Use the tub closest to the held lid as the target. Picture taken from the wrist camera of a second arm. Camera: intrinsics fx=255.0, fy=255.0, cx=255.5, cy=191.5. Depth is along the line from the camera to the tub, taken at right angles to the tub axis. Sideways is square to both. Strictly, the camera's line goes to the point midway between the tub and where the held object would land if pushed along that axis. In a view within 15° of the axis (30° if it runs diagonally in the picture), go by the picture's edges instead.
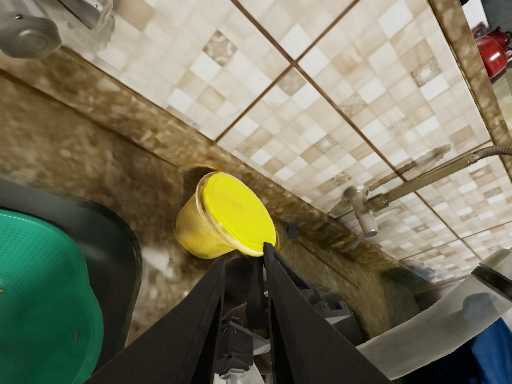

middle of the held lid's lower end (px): (239, 214)
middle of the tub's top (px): (234, 207)
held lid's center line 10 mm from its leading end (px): (244, 209)
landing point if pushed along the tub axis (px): (232, 218)
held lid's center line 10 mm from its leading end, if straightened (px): (244, 210)
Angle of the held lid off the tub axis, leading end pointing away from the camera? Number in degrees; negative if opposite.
-10
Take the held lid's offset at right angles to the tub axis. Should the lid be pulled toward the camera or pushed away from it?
pushed
